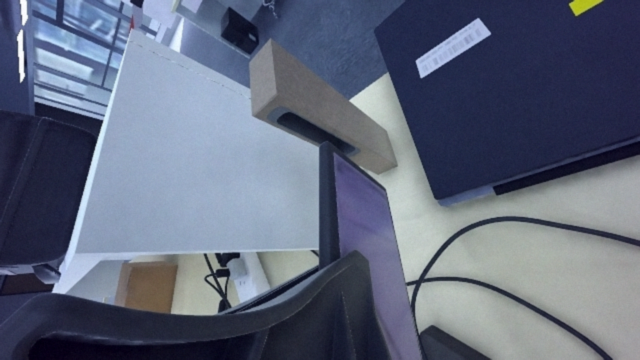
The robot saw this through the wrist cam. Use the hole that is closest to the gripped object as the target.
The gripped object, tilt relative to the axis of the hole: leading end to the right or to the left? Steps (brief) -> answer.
Leading end at [355, 168]
50 mm back along its center line: [363, 224]
If it were straight, that would be at [370, 229]
The difference has a component of 7.3 px to the left
At about 1.44 px/mm, that's 7.3 / 1.44 = 5.1 mm
Its back end leans asin(5.1 / 50) = 6° that way, so its leading end points to the right
Answer: Right
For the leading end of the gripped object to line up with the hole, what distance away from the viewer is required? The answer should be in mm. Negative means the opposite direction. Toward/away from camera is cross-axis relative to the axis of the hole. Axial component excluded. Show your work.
Leading end at [355, 168], hole at [321, 137]
Gap along the axis ≈ 30.6 mm
Pushed straight in, it lands at [348, 136]
Its miss has a component of 5.5 px away from the viewer
Scale that way ≈ 0.65 px/mm
Offset = 5.5 / 0.65 = 8.5 mm
Answer: -8.5
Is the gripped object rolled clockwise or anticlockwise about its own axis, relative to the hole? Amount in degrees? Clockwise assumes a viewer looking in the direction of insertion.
0°
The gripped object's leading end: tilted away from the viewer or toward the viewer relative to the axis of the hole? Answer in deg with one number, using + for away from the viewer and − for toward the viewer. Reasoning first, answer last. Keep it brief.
If it were straight, the gripped object would be seen about 66° from end-on
It's seen about 51° from end-on
Its back end leans 66 - 51 = 15° toward the viewer, so its leading end points away from the viewer
Answer: 15
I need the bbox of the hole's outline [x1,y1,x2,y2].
[278, 112, 354, 154]
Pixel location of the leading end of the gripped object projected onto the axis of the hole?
[327, 169]
